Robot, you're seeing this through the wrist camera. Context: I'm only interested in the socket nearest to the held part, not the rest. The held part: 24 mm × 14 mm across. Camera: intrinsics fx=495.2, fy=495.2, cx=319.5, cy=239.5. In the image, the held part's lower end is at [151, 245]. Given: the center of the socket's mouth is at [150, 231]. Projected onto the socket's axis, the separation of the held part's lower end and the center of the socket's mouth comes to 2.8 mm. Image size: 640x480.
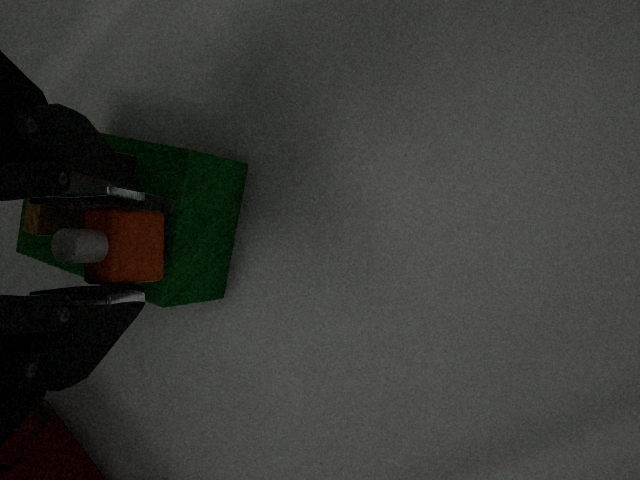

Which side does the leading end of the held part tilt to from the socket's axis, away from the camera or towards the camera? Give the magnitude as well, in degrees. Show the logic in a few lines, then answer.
Leading end at [151, 245]
30 mm back along its center line: [80, 245]
If it were straight, that would be at [74, 246]
The difference has a component of 5.6 px towards the camera
At about 2.27 px/mm, that's 5.6 / 2.27 = 2.5 mm
Its rear end leans asin(2.5 / 30) = 5° that way, so its leading end points away from the camera
Answer: Away, 5 deg

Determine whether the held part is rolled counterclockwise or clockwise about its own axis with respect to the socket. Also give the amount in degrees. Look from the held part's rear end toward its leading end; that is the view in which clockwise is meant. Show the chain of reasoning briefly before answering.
Across its leading end, its midline runs from [150, 278] to [151, 213]
Matched to the socket, that would run from [145, 277] to [157, 213]
So it's rolled about 12° counterclockwise
Answer: Counterclockwise, 12 deg

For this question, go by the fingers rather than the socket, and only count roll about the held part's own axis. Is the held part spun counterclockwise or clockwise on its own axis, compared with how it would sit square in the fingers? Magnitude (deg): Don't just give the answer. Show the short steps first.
Across its leading end, its midline runs from [150, 278] to [151, 213]
Square in the fingers, that would run from [151, 278] to [151, 213]
So it's rolled about 1° clockwise
Answer: Clockwise, 1 deg

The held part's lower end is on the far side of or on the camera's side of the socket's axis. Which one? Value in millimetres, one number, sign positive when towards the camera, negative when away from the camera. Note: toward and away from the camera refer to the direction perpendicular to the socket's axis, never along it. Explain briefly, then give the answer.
Leading end at [151, 245], socket at [150, 231]
Gap along the axis ≈ 2.8 mm
Pushed straight in, it lands at [157, 245]
Its miss has a component of 6.8 px towards the camera
Scale that way ≈ 2.07 px/mm
Offset = 6.8 / 2.07 = 3.3 mm
Answer: +3.3

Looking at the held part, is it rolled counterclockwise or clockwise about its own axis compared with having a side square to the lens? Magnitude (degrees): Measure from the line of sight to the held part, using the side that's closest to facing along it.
Clockwise, 1 deg

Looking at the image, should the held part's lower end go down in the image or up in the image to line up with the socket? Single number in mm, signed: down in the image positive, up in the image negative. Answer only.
-5.1

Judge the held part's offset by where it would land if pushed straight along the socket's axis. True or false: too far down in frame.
True
